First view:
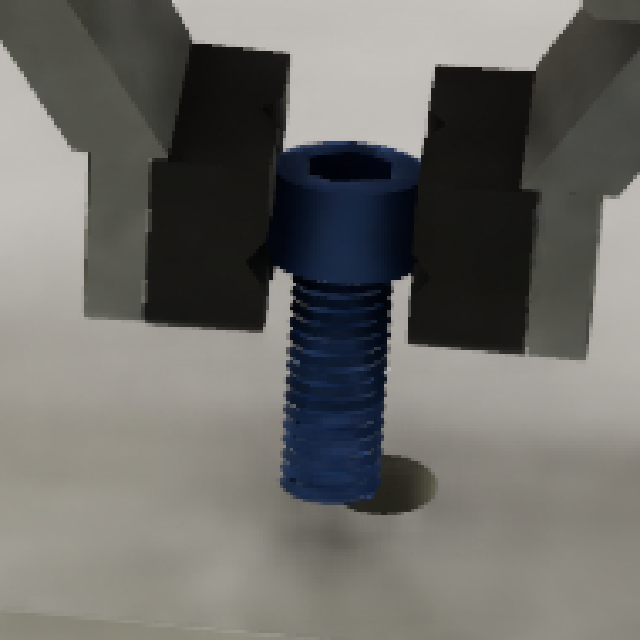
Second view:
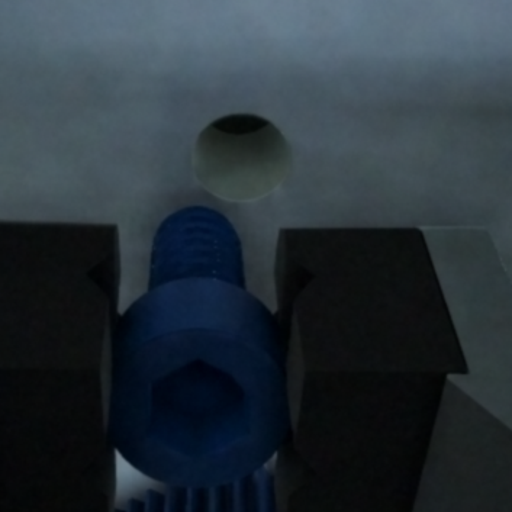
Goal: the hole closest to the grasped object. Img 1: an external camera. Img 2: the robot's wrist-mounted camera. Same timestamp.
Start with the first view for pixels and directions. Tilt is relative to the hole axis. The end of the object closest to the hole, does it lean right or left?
It leans left.
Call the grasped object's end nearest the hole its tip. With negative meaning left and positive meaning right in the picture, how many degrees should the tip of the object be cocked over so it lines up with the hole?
2°
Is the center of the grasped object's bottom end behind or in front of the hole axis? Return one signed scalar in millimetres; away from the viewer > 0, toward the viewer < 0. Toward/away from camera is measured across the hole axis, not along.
-6.9
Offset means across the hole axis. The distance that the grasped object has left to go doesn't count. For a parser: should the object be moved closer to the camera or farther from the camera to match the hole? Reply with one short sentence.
It should be moved farther from the camera.
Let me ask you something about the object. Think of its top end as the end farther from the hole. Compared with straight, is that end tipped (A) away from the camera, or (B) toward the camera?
A
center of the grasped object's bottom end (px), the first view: (329, 488)
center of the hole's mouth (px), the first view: (382, 483)
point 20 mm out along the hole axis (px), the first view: (388, 275)
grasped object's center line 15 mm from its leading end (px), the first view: (340, 315)
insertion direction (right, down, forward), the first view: [0.02, 0.81, 0.58]
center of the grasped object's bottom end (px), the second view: (196, 247)
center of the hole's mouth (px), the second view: (241, 159)
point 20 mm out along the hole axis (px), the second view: (245, 290)
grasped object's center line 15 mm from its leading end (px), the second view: (197, 323)
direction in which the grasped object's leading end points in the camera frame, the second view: [-0.04, -0.41, 0.91]
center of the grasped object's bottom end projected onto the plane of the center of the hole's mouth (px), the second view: (197, 224)
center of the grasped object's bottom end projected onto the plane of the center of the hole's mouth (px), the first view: (328, 528)
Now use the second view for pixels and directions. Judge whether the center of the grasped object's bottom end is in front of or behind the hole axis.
behind
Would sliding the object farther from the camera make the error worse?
Yes
